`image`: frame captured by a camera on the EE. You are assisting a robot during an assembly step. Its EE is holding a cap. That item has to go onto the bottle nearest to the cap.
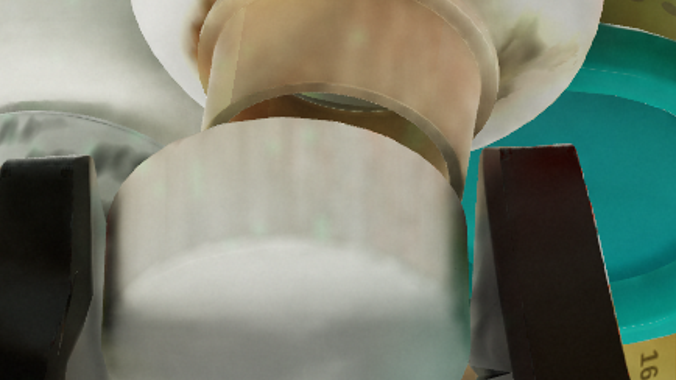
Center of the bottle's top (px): (328, 178)
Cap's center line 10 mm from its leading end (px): (285, 344)
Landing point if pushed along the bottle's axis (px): (301, 160)
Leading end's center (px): (286, 235)
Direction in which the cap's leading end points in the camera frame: [0.03, -0.75, 0.66]
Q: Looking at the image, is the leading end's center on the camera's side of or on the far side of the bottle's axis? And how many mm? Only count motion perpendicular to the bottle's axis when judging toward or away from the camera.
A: 1.6 mm to the camera's side
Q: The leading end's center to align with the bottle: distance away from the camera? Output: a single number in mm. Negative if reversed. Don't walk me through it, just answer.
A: +1.6
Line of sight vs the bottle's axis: 49°
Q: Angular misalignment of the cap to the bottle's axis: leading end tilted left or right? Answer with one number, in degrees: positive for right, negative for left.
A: -8
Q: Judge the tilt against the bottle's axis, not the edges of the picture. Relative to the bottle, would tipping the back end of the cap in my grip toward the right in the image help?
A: No
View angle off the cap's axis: 51°
